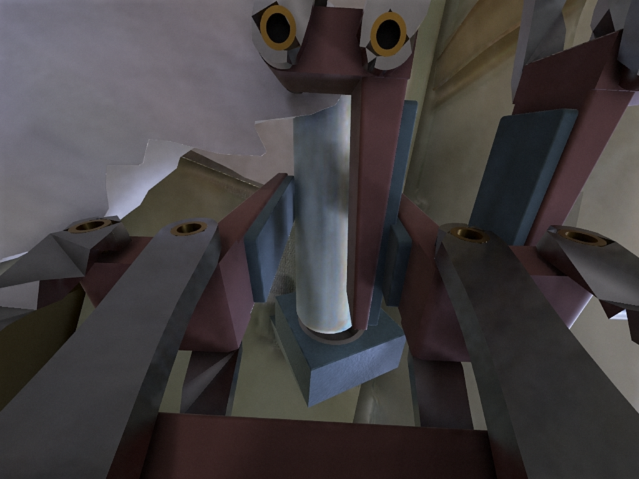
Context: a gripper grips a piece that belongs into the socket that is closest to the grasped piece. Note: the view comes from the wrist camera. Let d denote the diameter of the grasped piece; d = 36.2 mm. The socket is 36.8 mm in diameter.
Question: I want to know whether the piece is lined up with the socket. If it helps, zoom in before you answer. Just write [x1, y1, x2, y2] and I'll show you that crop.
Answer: [160, 40, 530, 410]
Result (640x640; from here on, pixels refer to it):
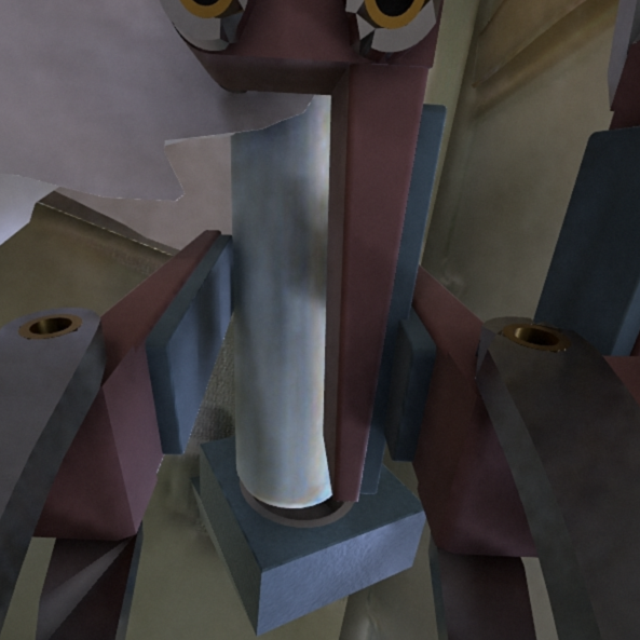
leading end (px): x=291, y=471
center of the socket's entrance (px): x=297, y=480
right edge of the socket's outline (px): x=348, y=487
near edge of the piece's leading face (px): x=286, y=509
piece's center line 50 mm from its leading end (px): x=292, y=330
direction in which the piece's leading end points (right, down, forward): [0.01, 0.92, 0.39]
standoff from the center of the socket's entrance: 0.012 m
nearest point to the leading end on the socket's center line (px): x=301, y=453
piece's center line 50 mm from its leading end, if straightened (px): x=306, y=332
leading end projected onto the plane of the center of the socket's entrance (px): x=288, y=499
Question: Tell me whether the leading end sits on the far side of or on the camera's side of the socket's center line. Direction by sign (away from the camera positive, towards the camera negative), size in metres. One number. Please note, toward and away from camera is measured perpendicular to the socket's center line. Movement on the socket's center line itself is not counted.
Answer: -0.010
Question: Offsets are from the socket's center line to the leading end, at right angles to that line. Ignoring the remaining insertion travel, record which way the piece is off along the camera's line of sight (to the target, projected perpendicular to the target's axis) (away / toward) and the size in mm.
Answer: Toward, 10 mm
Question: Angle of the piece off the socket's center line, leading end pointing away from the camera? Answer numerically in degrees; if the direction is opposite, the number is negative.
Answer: -1
